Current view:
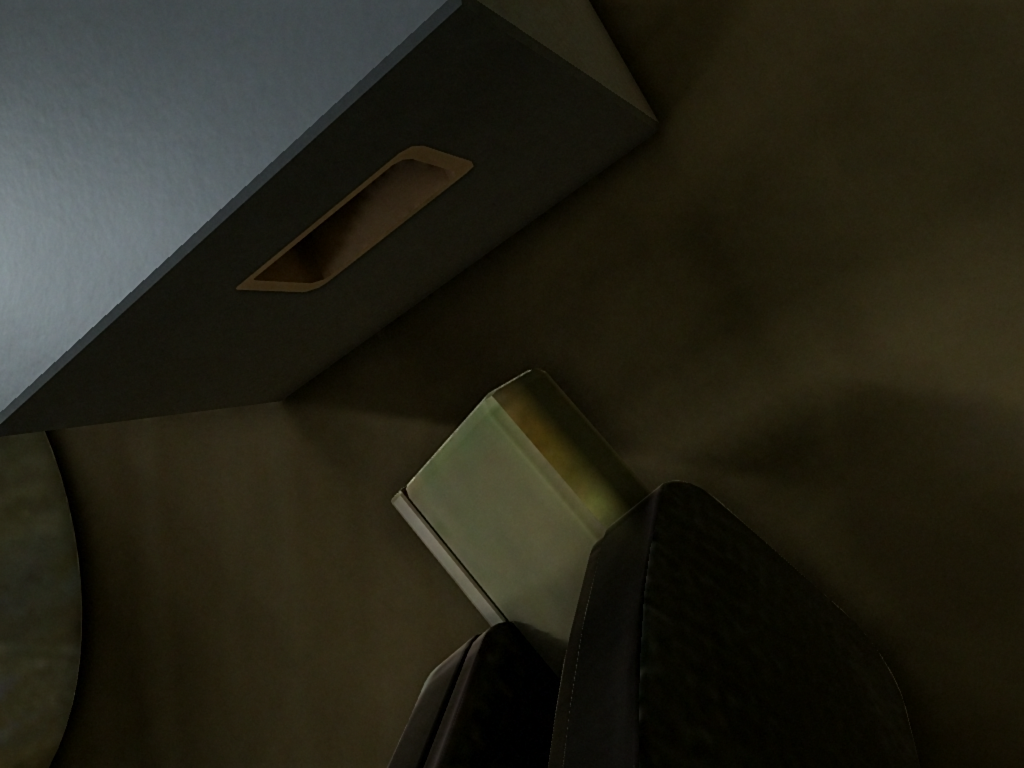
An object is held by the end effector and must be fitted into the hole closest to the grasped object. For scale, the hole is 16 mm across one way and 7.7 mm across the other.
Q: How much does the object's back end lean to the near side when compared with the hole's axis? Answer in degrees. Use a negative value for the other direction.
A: +0.7

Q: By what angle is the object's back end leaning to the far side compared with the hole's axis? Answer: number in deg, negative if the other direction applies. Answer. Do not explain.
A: -0.7

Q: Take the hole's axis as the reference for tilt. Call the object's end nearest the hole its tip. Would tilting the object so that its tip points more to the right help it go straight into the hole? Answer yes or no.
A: yes

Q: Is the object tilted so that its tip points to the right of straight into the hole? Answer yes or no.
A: no

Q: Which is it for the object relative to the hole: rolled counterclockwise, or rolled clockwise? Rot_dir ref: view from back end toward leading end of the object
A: counterclockwise

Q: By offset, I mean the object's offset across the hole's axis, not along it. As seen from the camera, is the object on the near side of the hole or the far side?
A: far

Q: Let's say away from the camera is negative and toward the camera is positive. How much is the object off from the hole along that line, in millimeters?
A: -3.8 mm

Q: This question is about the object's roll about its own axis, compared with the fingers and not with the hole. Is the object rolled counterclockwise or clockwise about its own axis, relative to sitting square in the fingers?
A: counterclockwise
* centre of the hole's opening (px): (355, 226)
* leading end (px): (461, 432)
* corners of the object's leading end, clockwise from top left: (485, 390), (540, 359), (443, 465), (388, 501)
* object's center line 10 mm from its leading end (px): (546, 533)
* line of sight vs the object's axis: 81.7 deg
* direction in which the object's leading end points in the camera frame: [-0.64, -0.75, 0.15]
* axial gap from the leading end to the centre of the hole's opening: 17.2 mm
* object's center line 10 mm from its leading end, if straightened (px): (519, 551)
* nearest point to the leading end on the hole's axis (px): (454, 428)
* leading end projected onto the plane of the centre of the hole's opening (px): (368, 242)
